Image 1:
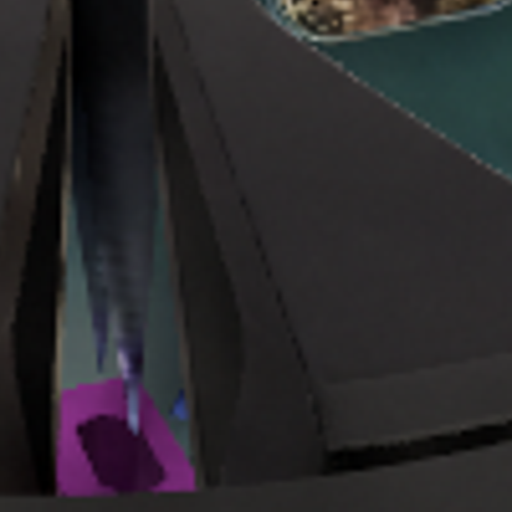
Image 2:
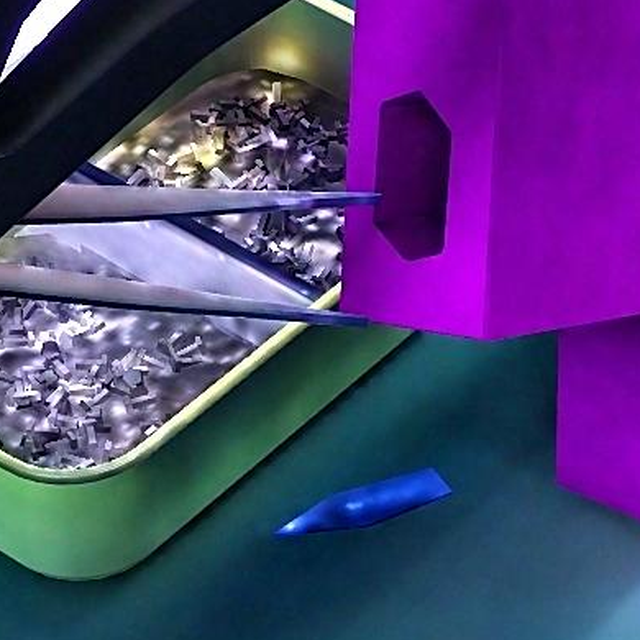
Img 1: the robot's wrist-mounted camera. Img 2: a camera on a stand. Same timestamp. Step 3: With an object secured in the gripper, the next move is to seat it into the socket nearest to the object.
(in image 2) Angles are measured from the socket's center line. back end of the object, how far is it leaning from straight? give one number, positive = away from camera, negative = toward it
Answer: -5°
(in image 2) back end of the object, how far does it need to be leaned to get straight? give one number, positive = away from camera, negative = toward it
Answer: +5°
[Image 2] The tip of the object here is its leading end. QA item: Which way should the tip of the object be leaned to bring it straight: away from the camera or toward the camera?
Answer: The tip should be leaned 5° toward the camera.
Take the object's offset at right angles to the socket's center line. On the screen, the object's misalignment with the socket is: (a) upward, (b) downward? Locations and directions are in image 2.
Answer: (b) downward
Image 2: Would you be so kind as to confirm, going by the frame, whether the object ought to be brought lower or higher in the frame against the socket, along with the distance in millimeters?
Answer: Higher, 8.5 mm
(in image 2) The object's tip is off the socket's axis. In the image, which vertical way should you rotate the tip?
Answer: Up
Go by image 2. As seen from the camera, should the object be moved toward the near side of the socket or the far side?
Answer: near
